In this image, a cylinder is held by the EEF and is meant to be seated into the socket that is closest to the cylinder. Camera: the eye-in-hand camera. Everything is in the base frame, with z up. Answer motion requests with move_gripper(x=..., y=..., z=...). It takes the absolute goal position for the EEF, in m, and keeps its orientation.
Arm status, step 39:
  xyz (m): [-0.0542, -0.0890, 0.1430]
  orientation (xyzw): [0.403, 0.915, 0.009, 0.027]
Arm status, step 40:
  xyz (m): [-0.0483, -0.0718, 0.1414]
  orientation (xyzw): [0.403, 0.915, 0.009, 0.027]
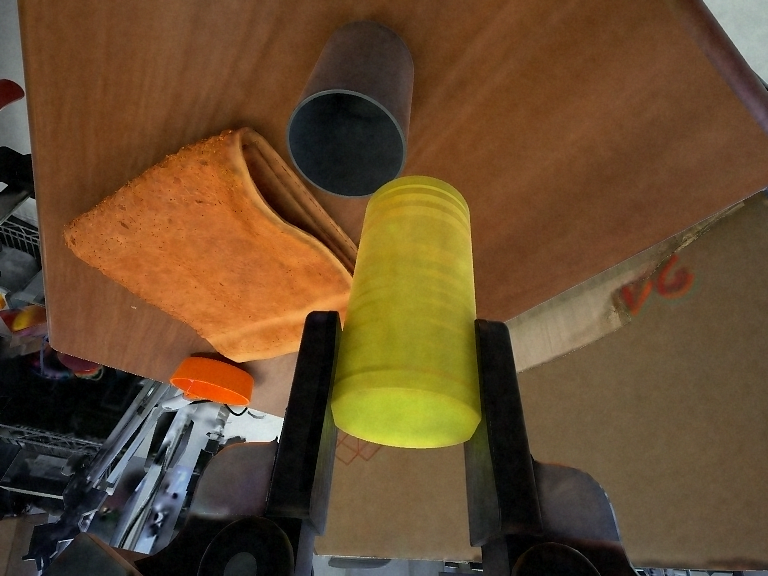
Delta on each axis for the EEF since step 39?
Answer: [0.0059, 0.0172, -0.0016]
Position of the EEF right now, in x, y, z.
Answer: [-0.0483, -0.0718, 0.1414]
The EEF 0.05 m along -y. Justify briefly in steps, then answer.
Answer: Now at [-0.0483, -0.0718, 0.1414]
Move by [0.0000, -0.0500, 0.0000]
x: -0.0483 + 0.0000 = -0.0483
y: -0.0718 - 0.0500 = -0.1218
z: 0.1414 + 0.0000 = 0.1414
Answer: move_gripper(x=-0.0483, y=-0.1218, z=0.1414)
